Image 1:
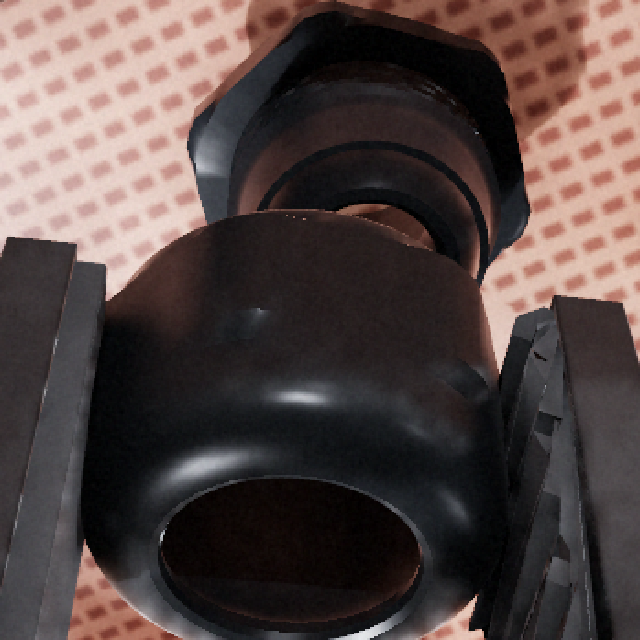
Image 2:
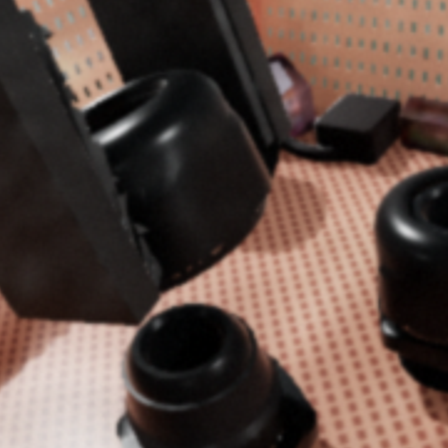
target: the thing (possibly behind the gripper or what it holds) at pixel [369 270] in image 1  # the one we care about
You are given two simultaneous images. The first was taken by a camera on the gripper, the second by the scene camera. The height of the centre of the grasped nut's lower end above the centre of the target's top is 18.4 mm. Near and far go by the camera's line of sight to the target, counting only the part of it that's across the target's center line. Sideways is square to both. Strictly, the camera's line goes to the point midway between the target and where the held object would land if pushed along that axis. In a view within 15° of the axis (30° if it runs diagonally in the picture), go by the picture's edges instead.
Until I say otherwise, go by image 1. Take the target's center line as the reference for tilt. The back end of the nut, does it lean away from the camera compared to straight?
Yes

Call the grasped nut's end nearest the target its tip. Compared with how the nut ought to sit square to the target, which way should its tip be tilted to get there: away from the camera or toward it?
Away from the camera

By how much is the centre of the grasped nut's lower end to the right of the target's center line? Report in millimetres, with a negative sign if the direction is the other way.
-7.9

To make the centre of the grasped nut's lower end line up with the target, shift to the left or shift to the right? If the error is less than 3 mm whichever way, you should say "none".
right
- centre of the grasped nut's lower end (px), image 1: [298, 351]
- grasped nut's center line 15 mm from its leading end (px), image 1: [294, 466]
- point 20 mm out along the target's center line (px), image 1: [379, 360]
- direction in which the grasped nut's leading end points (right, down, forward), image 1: [0.06, -0.66, 0.75]
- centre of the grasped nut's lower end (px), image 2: [174, 237]
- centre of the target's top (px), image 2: [182, 338]
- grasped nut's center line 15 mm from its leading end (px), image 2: [135, 167]
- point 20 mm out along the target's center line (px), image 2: [154, 257]
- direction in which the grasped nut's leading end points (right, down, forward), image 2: [0.37, 0.83, 0.41]
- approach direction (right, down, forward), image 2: [0.11, 0.84, 0.53]
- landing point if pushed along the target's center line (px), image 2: [197, 310]
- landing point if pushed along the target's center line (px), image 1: [297, 270]
